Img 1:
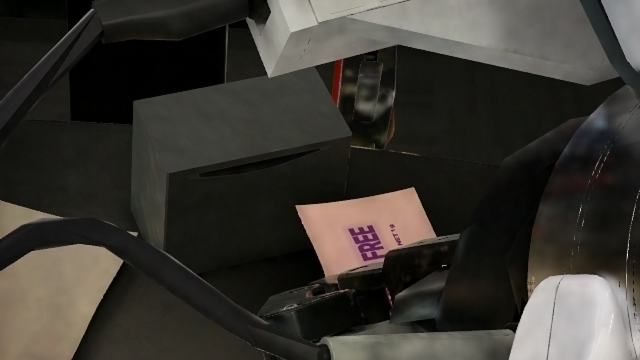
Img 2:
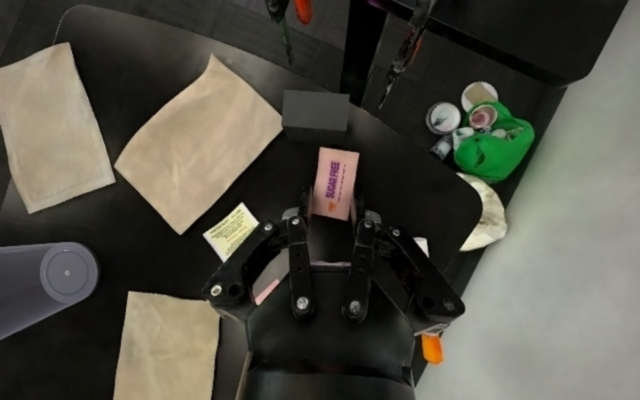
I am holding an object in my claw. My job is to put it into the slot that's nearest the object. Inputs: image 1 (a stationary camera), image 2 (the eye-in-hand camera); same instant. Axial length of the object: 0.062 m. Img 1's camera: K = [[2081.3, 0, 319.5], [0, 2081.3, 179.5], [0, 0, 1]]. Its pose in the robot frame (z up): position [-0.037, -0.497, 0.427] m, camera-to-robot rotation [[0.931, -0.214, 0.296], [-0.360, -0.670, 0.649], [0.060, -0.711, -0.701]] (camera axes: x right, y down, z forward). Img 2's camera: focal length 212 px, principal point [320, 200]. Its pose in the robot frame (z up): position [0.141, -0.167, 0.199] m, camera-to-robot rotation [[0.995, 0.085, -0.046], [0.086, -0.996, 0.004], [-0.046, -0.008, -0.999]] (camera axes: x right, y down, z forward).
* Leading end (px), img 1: [354, 197]
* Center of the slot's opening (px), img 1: [259, 165]
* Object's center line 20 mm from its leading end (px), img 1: [376, 248]
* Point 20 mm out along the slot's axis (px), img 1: [284, 213]
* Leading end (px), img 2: [339, 149]
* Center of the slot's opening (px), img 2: [313, 130]
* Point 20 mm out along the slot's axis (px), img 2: [311, 153]
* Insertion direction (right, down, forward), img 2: [0.09, -1.00, 0.00]
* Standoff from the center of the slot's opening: 13.6 mm
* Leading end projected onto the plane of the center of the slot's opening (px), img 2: [340, 134]
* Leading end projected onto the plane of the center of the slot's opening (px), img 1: [337, 165]
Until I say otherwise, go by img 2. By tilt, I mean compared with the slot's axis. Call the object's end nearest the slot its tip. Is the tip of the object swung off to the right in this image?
Yes.
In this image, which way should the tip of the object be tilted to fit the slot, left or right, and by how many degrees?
Left, 4.1 degrees
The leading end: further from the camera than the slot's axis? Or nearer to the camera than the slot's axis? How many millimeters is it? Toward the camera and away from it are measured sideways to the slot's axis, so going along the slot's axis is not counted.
Further, 6.3 mm
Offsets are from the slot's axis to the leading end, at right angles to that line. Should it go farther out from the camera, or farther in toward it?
Farther in toward the camera, 6.3 mm.
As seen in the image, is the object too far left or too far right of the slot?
Too far right
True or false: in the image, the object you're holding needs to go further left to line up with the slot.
True
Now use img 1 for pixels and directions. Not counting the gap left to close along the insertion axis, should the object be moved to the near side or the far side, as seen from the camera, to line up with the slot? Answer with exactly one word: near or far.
near
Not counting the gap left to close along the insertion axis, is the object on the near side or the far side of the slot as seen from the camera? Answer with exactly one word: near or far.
far
